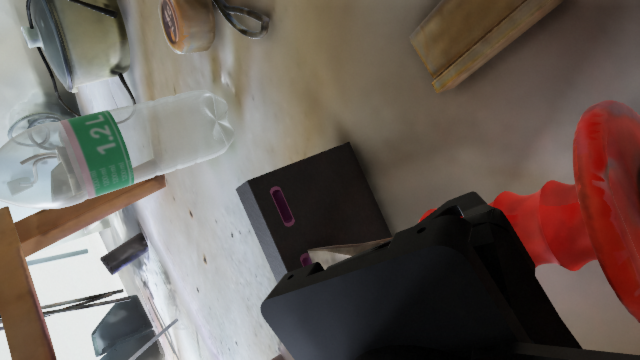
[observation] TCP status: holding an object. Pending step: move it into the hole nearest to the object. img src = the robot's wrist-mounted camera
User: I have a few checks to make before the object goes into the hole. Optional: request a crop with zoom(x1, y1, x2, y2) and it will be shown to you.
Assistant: zoom(270, 210, 370, 310)
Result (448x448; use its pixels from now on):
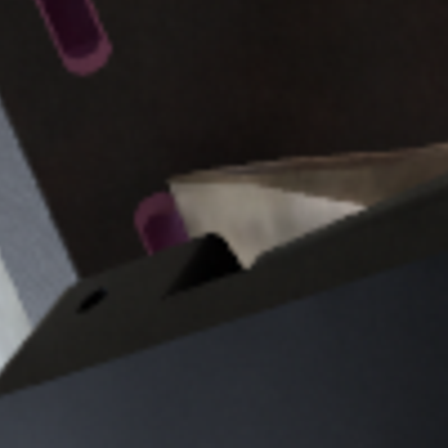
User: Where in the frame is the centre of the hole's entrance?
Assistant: (189, 284)
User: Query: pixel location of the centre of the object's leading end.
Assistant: (197, 249)
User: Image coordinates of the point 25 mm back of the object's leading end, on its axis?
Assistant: (295, 234)
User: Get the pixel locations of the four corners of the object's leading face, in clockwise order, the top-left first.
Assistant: (165, 182), (172, 178), (228, 316), (221, 320)
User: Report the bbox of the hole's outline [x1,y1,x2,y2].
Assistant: [145, 208, 232, 361]
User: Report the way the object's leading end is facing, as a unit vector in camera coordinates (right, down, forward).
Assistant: [-0.58, 0.25, 0.78]
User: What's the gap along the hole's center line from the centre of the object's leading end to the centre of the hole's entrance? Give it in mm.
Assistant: 4.9 mm
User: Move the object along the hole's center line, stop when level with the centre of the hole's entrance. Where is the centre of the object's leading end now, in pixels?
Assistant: (182, 251)
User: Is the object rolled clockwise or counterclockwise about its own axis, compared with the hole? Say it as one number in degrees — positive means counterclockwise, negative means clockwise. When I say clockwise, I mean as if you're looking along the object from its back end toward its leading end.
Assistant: -1.0
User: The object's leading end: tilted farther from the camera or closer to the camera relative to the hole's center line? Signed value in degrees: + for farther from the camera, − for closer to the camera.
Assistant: -7.1
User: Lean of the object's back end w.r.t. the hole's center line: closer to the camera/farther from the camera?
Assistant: farther
